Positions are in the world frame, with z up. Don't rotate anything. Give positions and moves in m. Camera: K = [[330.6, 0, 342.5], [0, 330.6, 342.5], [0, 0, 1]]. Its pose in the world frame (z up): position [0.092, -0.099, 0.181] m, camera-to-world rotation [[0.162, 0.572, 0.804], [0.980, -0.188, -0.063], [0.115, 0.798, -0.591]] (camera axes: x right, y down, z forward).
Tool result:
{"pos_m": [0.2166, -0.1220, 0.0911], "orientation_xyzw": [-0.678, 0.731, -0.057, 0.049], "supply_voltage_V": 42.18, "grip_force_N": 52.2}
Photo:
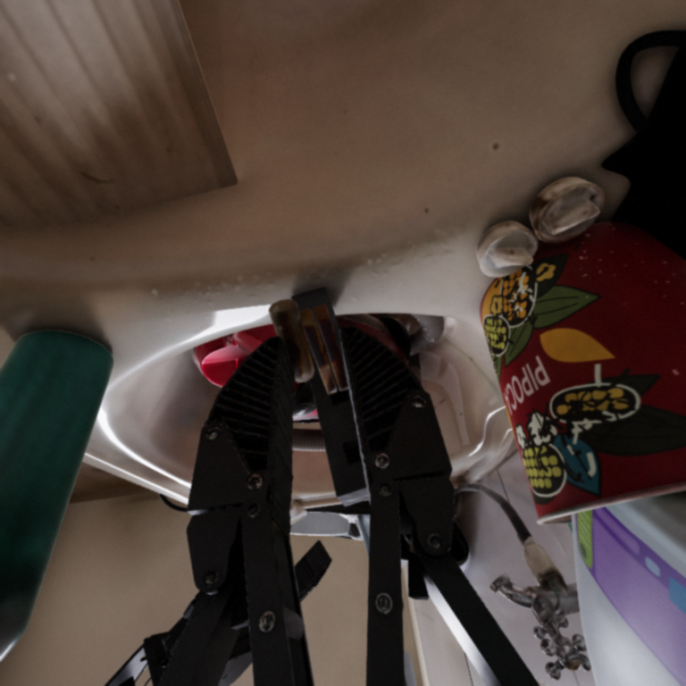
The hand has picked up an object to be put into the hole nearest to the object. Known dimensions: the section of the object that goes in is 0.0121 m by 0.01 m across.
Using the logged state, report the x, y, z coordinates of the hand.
[0.2166, -0.1220, 0.0911]
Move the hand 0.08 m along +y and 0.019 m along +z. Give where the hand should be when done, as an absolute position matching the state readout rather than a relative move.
[0.2166, -0.0420, 0.1101]
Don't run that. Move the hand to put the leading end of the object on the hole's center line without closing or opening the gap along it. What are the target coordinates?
[0.2166, -0.1222, 0.0890]
